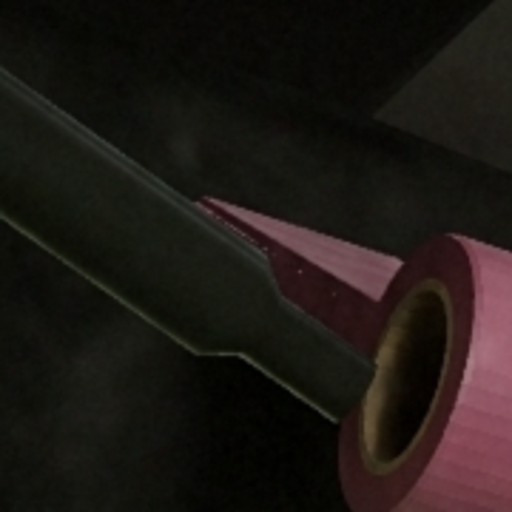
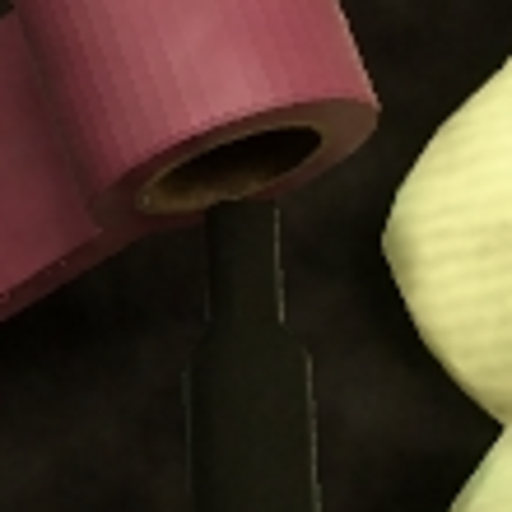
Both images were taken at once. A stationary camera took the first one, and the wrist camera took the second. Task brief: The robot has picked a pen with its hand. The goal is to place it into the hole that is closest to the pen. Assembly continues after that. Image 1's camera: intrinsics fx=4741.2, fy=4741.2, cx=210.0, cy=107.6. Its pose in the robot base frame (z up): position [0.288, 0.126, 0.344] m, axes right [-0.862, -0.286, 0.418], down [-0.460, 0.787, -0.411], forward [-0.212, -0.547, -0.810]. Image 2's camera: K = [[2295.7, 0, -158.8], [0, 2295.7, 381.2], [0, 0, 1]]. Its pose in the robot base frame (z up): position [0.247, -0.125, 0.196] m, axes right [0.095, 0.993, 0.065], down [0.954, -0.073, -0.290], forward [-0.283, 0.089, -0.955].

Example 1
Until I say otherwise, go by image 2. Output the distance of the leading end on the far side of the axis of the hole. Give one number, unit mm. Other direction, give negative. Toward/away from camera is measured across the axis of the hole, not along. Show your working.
Image 2: leading end at [239, 213], hole at [233, 169]
Image 1: leading end at [355, 392], hole at [405, 376]
Let g be the gap along the axis, d the offset away from image 2's camera, and s the offset to the right in image 2
s ≈ -0.8 mm
In image 2 it looks 3.6 mm out along the axis: 0.96 g + 0.29 d = 3.6
In image 1 it looks 2.5 mm across the axis (down is positive): 0.75 d + 0.66 s = 2.5
Solving: g = 2.5 mm, d = 4.0 mm
Final answer: 4.0
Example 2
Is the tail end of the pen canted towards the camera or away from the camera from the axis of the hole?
towards
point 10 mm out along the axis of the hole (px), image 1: [296, 342]
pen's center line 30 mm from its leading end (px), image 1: [64, 187]
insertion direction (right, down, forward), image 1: [0.90, 0.30, 0.31]
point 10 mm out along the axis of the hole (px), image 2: [275, 281]
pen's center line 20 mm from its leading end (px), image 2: [250, 442]
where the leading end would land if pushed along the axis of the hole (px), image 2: [229, 185]
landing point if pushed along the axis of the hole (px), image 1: [382, 400]
